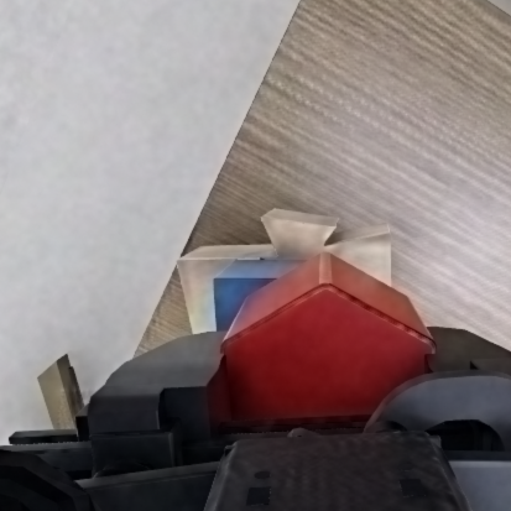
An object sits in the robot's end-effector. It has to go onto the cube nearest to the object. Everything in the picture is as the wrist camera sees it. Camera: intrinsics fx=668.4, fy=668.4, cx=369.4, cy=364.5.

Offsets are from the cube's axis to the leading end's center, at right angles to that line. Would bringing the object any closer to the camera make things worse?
Yes
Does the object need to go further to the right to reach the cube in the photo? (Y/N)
N
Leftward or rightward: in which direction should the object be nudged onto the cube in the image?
Leftward
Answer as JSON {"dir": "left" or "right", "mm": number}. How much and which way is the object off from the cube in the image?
{"dir": "right", "mm": 12}
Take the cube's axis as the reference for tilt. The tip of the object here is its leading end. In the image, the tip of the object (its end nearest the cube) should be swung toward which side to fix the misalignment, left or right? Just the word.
right
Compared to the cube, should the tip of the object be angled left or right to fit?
Right.
